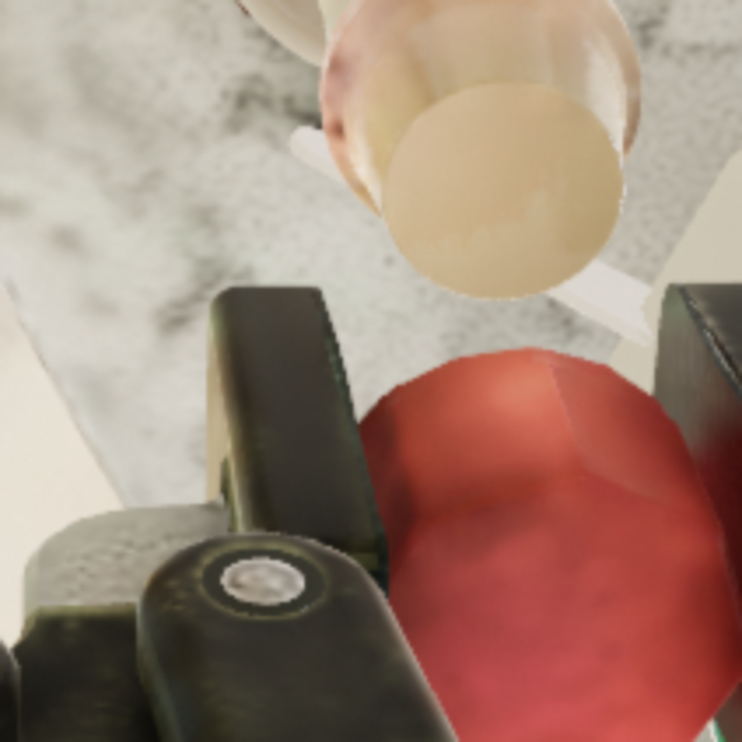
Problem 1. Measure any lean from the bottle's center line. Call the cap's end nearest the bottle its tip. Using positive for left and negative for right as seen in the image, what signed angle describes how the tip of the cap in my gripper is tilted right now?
4°

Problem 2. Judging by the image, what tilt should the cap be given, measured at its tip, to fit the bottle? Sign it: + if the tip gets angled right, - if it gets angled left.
4°

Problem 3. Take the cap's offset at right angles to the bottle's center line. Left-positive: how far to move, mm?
-4.3 mm

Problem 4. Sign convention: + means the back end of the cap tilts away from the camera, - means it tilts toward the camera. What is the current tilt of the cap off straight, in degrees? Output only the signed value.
+5

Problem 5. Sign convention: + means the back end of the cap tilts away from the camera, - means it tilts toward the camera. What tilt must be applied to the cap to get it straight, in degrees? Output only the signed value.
-5

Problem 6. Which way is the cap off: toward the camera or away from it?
Away from the camera, 6.4 mm.
